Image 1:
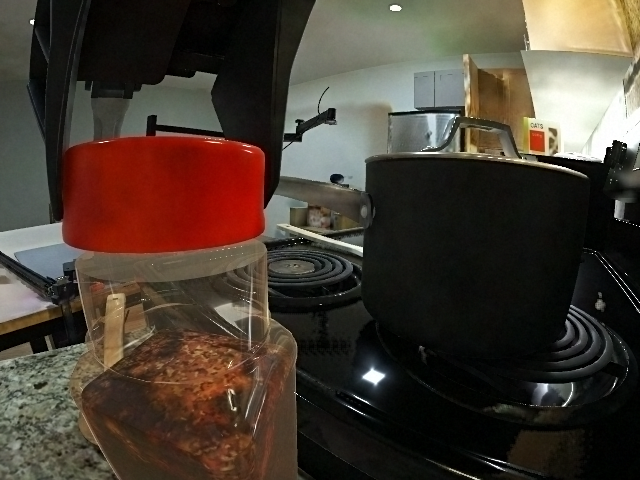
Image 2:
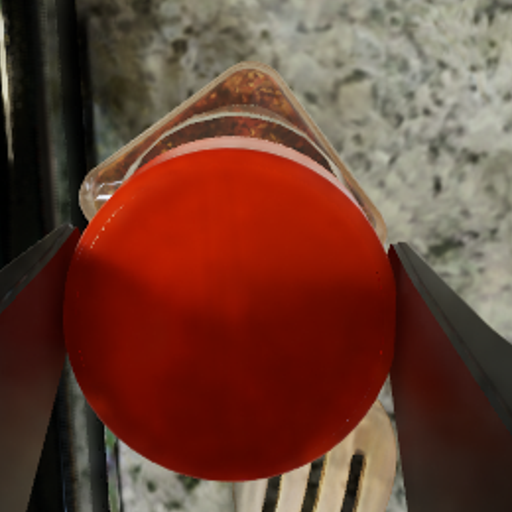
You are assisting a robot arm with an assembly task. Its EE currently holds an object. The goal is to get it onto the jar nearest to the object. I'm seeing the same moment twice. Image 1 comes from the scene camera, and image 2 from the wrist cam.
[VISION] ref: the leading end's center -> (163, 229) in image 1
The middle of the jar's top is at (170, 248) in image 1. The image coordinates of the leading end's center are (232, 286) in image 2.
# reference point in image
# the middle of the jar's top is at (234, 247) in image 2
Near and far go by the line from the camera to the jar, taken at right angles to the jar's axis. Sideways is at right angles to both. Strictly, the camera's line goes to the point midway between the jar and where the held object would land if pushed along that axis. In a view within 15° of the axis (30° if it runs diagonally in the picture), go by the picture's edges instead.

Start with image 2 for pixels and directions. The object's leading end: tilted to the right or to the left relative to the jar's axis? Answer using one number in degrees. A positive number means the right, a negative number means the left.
0.4
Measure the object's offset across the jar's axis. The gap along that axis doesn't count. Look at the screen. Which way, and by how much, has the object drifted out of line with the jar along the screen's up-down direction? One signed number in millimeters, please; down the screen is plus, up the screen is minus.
+6.7 mm
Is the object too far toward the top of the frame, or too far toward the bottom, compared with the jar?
Too far toward the bottom
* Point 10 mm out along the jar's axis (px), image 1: (168, 209)
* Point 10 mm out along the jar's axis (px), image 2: (233, 258)
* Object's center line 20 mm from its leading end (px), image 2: (229, 316)
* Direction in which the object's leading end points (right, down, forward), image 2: [0.03, -0.05, 1.00]
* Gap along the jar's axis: 4.0 mm
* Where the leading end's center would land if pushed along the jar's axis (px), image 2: (232, 281)
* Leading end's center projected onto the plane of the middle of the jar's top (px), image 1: (164, 243)
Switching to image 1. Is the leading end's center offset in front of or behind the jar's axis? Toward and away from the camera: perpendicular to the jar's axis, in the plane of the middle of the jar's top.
Behind
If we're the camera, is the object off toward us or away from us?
away from us
